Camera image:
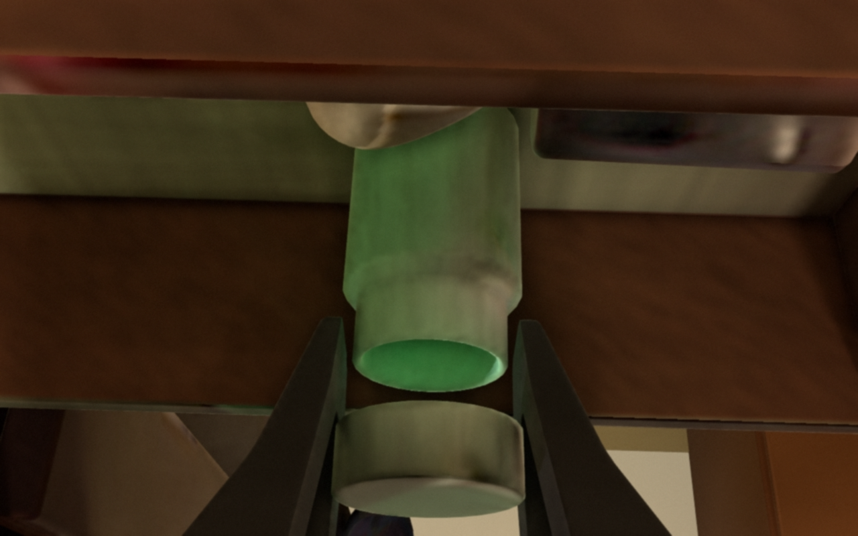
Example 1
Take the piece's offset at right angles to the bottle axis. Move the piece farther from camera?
No
